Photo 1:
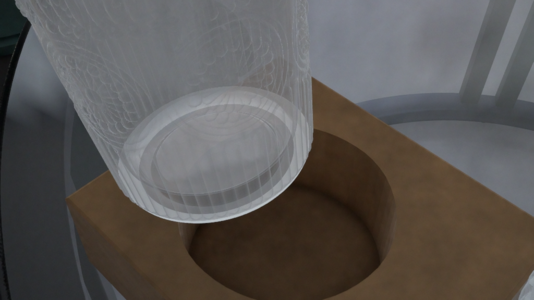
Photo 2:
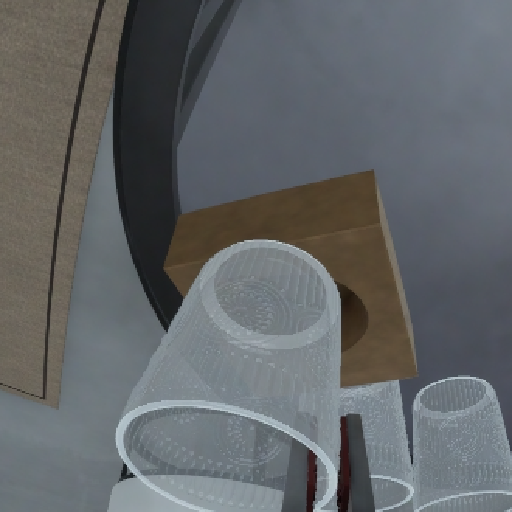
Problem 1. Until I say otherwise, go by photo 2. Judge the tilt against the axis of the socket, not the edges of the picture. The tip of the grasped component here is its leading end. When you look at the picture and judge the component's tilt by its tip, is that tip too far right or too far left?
The tip is too far right.
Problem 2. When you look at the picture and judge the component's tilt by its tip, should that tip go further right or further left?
The tip should go further left.
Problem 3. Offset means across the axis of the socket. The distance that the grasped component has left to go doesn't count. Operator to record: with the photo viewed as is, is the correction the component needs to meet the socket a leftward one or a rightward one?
Rightward
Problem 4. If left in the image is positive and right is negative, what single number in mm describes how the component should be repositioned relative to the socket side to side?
-14.9 mm
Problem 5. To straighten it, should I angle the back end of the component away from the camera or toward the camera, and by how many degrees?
Away from the camera, 8.5 degrees
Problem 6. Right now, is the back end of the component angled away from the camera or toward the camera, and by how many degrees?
Toward the camera, 8.5 degrees
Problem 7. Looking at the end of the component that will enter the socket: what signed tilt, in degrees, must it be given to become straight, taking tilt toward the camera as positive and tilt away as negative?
8.5°
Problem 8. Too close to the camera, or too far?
Too close.
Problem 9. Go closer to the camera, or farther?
Farther.
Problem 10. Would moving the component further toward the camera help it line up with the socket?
No
